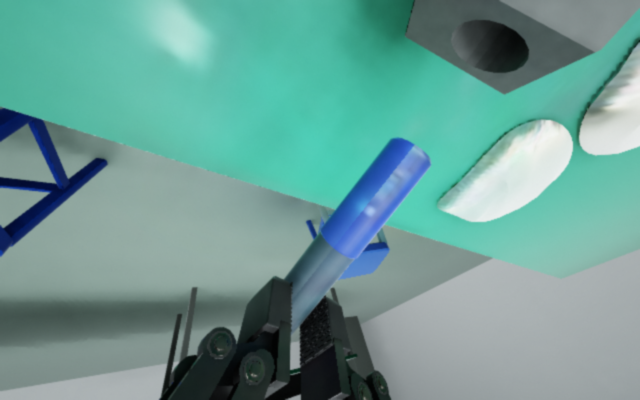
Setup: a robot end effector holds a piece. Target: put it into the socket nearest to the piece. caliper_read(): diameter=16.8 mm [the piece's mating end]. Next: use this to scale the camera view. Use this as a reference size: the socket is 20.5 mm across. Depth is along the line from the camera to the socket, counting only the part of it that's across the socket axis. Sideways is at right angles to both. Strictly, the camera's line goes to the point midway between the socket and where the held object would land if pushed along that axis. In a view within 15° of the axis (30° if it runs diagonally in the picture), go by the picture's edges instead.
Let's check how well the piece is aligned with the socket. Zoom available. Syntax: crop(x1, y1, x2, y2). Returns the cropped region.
crop(250, 0, 620, 370)
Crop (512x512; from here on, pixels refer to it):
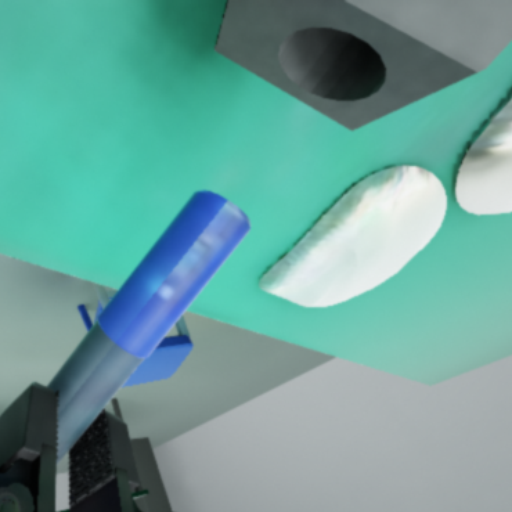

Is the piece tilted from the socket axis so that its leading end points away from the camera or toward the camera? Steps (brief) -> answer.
Leading end at (223, 207)
50 mm back along its center line: (106, 356)
If it were straight, that would be at (115, 350)
The difference has a component of 11.8 px toward the camera
At about 1.66 px/mm, that's 11.8 / 1.66 = 7.1 mm
Its rear end leans asin(7.1 / 50) = 8° that way, so its leading end points away from the camera
=> away

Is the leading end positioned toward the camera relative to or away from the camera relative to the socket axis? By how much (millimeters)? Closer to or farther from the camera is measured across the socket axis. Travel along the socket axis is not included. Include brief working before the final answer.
Leading end at (223, 207), socket at (326, 68)
Gap along the axis ≈ 31.6 mm
Pushed straight in, it lands at (320, 80)
Its miss has a component of 14.2 px away from the camera
Scale that way ≈ 3.16 px/mm
Offset = 14.2 / 3.16 = 4.5 mm
=> 4.5 mm away
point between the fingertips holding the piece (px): (64, 405)
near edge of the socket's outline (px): (352, 34)
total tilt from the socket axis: 8°
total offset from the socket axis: 4.5 mm
